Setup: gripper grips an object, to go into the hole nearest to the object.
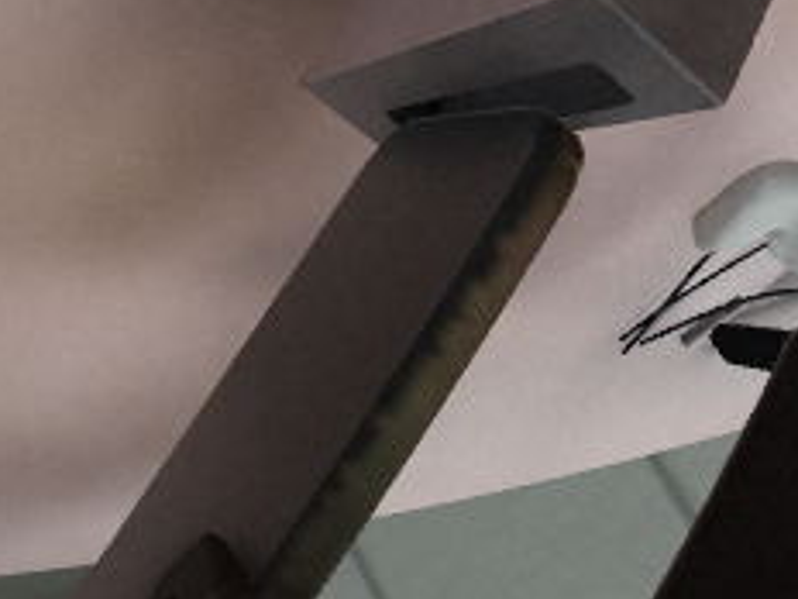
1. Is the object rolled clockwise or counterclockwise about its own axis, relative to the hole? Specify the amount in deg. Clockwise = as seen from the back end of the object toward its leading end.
2° counterclockwise
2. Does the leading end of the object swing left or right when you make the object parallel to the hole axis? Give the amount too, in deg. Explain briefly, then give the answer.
Leading end at x=487, y=123
50 mm back along its center line: x=346, y=343
If it were straight, that would be at x=357, y=347
The difference has a component of 11.8 px left
At about 5.5 px/mm, that's 11.8 / 5.5 = 2.1 mm
Its back end leans asin(2.1 / 50) = 2° that way, so its leading end points right
So: 2° left
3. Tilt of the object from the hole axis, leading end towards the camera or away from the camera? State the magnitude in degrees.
5° towards
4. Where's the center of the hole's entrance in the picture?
x=493, y=108
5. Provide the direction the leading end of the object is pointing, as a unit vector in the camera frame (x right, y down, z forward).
[0.54, -0.80, 0.27]
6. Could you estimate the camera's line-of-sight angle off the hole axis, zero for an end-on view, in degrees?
67
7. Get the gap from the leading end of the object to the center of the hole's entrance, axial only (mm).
3.1
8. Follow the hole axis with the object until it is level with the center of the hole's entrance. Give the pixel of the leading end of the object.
x=494, y=110
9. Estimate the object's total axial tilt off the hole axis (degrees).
5
